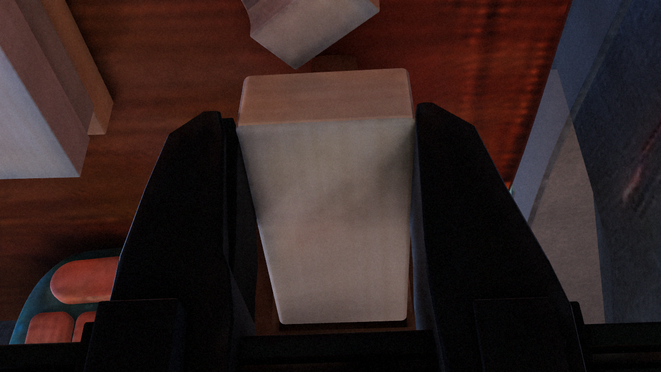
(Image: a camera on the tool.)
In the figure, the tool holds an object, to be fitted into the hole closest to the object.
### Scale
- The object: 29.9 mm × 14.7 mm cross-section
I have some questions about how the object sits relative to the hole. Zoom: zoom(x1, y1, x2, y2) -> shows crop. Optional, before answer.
zoom(100, 22, 450, 372)
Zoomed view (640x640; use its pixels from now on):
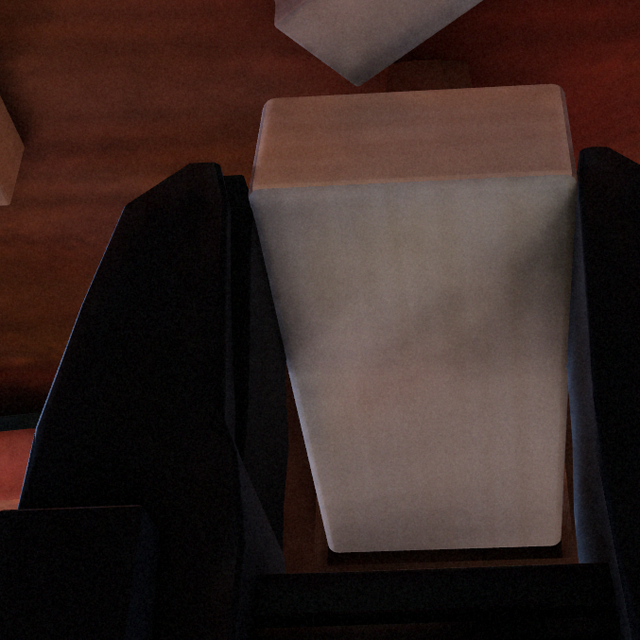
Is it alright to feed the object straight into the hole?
Not yet. Tilt the object's back end 10° towards the camera, pivoting on its leading end. Move the object 2 mm away from the camera. Then slide it straight in.
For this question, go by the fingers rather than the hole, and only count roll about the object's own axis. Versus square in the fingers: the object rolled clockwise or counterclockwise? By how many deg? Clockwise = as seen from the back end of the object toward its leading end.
0°
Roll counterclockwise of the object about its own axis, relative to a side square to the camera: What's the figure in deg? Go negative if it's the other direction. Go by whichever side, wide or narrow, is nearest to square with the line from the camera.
-4
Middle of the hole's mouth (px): (441, 494)
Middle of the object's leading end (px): (444, 503)
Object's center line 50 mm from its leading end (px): (419, 222)
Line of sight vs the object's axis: 34°
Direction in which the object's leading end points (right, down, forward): [0.06, 0.70, 0.71]
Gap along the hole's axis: 2 mm
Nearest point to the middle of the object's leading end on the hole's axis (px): (441, 487)
